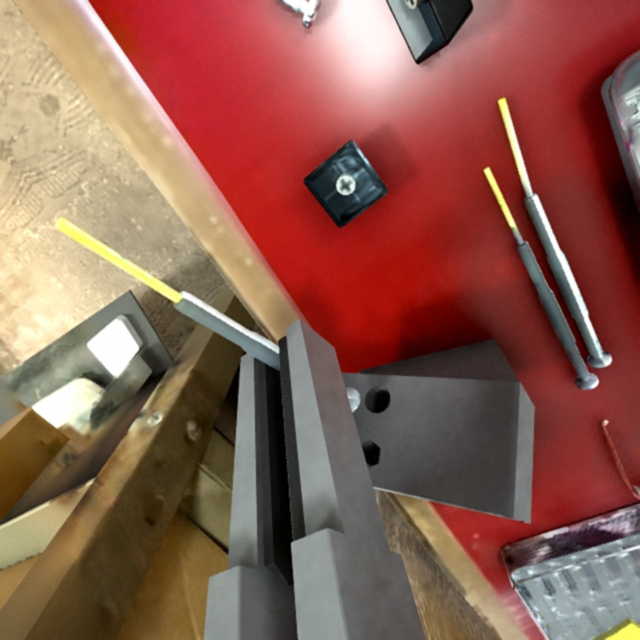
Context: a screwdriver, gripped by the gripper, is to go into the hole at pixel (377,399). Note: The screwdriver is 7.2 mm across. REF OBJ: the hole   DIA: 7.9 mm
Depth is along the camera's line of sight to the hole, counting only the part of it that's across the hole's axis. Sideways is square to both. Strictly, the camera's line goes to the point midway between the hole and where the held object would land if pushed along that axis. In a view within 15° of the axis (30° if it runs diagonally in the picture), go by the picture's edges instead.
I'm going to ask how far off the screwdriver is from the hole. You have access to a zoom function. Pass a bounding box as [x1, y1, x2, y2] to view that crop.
[300, 350, 400, 450]
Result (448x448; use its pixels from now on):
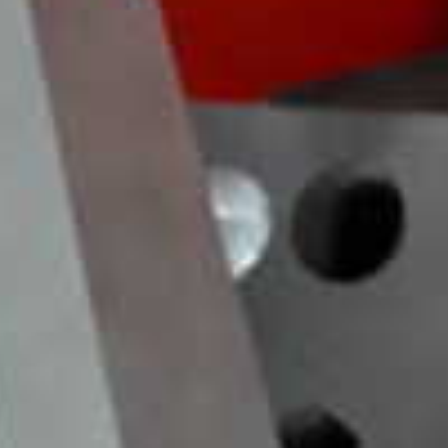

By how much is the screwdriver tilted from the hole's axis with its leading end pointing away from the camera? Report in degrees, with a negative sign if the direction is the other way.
-6

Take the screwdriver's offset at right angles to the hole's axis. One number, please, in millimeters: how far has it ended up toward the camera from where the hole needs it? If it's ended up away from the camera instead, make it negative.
-3.9 mm

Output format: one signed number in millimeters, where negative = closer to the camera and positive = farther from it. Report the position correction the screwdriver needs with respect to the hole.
-3.9

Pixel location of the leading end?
x=224, y=230

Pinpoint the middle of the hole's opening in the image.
x=346, y=221

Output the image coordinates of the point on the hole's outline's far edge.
x=298, y=194

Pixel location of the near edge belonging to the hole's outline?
x=396, y=250

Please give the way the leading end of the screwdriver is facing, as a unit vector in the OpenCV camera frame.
[0.58, 0.45, 0.67]

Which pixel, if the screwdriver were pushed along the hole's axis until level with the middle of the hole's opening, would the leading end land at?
x=265, y=253
